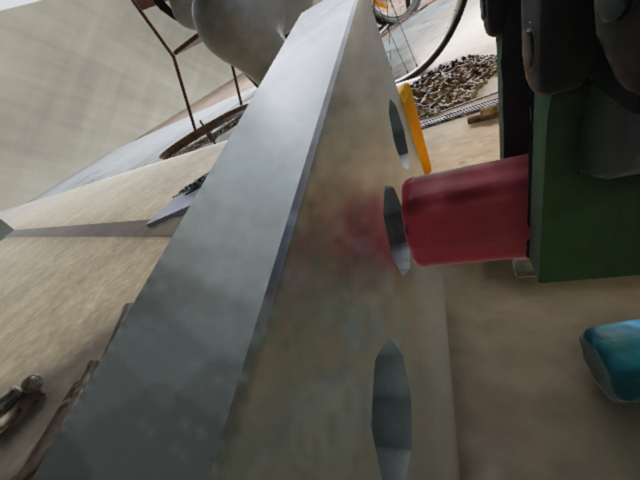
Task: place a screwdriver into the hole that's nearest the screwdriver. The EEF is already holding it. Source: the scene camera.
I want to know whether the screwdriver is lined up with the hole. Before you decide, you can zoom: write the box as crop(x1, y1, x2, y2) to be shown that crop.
crop(320, 90, 540, 310)
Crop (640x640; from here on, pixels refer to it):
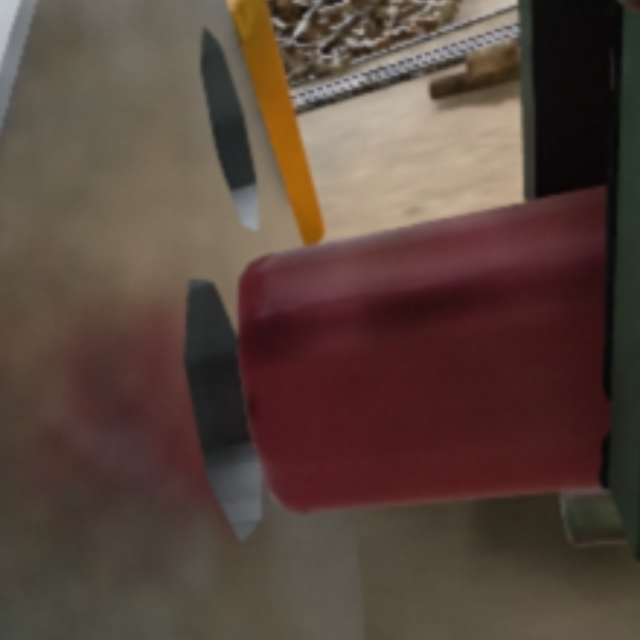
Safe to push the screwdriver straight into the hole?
Not yet. Tilt the screwdriver's rear end 2.1° up in the image and 3.4° closer to the camera, pivoting on its leading end. Move the screwdriver 1 mm down in the image and 1 mm farther from the camera. Then slide it straight in.
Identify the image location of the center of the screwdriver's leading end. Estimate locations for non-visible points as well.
[256, 387]
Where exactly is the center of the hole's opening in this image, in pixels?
[226, 406]
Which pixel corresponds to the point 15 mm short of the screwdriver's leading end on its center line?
[437, 360]
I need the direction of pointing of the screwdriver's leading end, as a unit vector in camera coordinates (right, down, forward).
[-0.91, 0.13, 0.40]
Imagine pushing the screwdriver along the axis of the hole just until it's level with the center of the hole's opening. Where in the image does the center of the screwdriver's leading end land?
[222, 394]
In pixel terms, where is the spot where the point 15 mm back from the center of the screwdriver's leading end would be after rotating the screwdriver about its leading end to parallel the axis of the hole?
[436, 353]
